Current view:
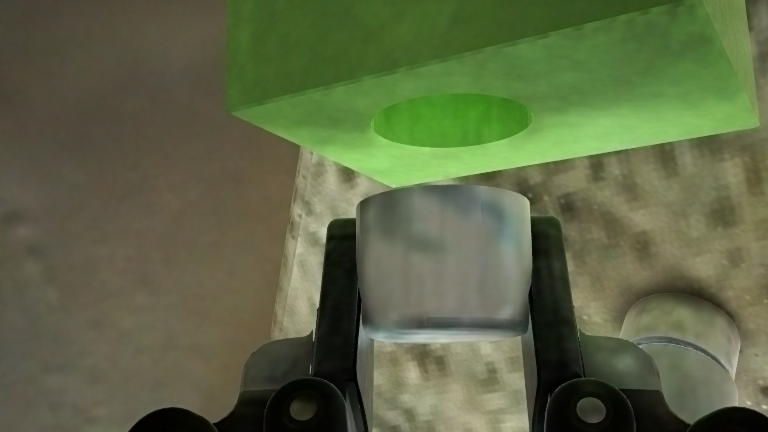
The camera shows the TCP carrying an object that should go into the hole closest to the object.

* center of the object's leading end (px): (442, 207)
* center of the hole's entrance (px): (451, 123)
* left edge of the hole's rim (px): (371, 126)
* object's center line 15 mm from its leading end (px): (444, 291)
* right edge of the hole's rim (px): (533, 119)
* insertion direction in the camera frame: [-0.02, -0.97, 0.23]
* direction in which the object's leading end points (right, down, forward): [-0.01, -0.97, 0.24]
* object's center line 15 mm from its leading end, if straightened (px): (445, 291)
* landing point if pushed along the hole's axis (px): (438, 93)
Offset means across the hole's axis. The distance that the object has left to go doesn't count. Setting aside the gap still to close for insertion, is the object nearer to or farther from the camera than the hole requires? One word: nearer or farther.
nearer
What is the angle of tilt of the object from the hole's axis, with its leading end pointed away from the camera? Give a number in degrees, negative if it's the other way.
0
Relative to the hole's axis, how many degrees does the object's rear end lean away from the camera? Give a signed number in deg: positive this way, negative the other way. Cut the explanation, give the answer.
0
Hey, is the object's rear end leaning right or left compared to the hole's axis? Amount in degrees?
0 degrees
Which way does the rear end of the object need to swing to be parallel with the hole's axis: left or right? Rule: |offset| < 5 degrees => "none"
none
